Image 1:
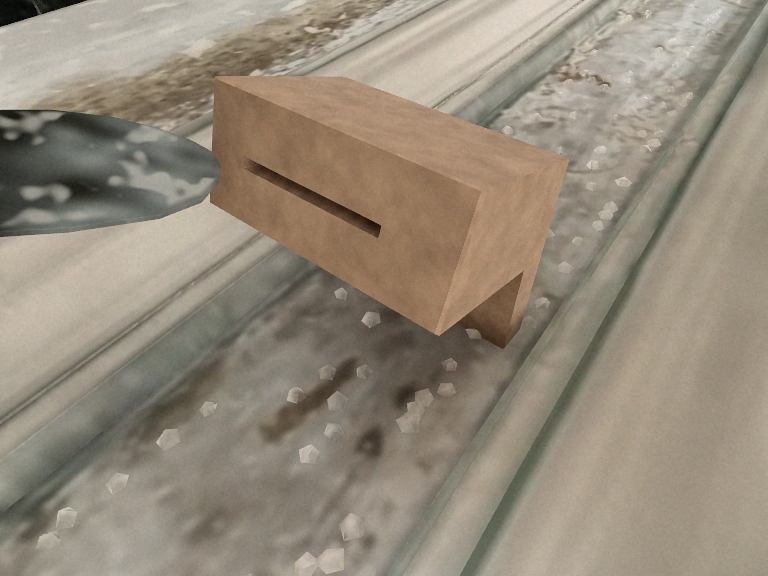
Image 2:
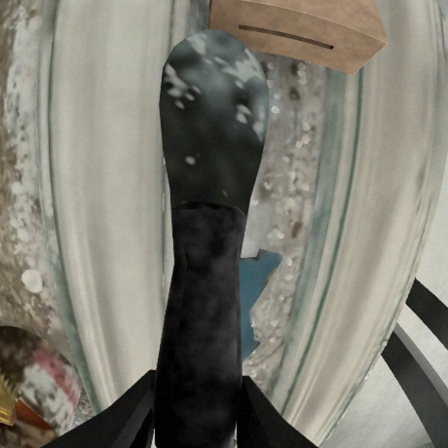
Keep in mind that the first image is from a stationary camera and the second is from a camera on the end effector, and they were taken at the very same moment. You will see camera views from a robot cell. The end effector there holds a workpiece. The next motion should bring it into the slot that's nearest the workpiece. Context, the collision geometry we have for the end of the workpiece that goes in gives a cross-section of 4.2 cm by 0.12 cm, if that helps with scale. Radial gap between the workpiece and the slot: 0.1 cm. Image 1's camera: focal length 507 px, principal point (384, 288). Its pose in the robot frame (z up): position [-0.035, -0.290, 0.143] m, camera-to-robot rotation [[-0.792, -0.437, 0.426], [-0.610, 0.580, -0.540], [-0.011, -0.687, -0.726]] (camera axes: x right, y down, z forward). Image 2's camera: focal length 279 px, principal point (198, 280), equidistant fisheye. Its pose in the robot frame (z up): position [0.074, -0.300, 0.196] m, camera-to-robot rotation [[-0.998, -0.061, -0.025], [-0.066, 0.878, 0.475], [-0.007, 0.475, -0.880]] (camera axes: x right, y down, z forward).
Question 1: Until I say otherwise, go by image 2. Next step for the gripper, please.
Swing the workpiece's tail end 3° to the far side, pivoting on its leading end. Twist it 11° counterclockwise, as seen from its tail end. Shift the workpiece 28.9 mm right and 6.1 mm to the far side. Then push it straight in.
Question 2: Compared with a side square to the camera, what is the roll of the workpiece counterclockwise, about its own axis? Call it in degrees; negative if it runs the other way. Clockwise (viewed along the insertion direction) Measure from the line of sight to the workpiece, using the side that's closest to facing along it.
-15
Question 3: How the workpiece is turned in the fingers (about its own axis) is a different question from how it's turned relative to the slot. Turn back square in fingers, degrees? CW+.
-15°
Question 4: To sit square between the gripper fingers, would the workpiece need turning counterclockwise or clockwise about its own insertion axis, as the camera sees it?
Counterclockwise
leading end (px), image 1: (212, 153)
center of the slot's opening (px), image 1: (306, 194)
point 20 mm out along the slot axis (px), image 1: (238, 211)
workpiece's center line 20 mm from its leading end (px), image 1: (137, 158)
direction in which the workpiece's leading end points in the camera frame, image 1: [0.57, -0.26, 0.78]
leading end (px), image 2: (220, 30)
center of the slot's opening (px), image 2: (287, 35)
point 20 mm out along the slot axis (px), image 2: (290, 68)
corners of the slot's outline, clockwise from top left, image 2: (238, 24), (334, 46), (331, 50), (237, 29)
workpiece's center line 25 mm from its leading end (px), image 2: (218, 71)
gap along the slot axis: 3.4 mm
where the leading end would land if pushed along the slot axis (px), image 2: (220, 24)
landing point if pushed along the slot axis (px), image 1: (223, 152)
